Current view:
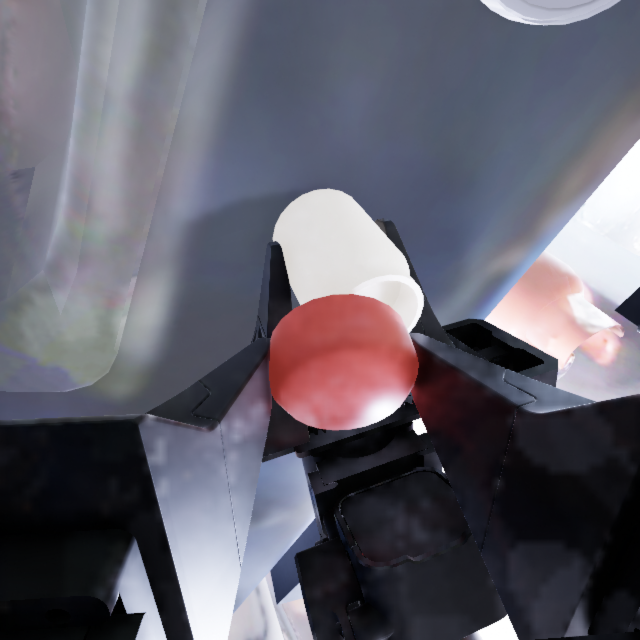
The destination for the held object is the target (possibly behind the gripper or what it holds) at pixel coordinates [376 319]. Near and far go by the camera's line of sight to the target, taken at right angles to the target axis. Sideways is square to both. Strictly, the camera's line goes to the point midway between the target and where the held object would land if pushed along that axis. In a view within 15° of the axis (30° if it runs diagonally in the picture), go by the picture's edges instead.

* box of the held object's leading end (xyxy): [268, 294, 408, 392]
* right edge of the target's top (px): [422, 292]
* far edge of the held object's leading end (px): [362, 387]
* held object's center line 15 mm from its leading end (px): [345, 389]
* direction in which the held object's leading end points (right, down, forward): [-0.07, -0.66, 0.75]
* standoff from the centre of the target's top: 7 mm
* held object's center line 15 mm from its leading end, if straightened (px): [358, 387]
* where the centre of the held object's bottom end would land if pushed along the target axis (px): [331, 334]
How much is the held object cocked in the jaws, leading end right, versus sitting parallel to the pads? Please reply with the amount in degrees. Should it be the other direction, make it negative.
-1
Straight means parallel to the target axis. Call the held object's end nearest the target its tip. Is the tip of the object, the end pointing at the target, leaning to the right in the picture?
Yes
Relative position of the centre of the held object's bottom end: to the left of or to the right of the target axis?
left
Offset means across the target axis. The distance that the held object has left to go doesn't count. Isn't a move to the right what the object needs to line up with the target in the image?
Yes
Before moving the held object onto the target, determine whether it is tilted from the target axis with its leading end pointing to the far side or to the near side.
far side
